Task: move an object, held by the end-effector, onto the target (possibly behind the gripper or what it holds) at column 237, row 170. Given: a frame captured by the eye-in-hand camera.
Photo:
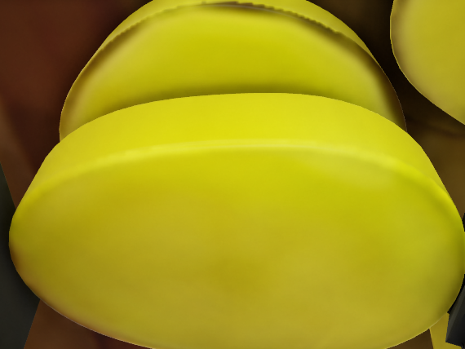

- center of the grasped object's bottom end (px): [237, 213]
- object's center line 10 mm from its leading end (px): [237, 272]
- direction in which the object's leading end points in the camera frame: [0.04, -0.71, 0.70]
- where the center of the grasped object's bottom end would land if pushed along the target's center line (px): [238, 144]
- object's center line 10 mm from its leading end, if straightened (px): [236, 268]

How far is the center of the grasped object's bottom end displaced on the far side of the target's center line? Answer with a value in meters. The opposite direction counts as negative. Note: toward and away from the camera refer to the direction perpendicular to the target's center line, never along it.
-0.005

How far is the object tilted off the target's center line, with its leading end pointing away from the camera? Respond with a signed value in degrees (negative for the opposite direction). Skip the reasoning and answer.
-4.3

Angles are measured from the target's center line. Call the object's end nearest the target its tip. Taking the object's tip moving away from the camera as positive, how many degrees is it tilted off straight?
-4.3°

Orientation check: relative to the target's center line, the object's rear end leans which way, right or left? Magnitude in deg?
right, 0.5 degrees
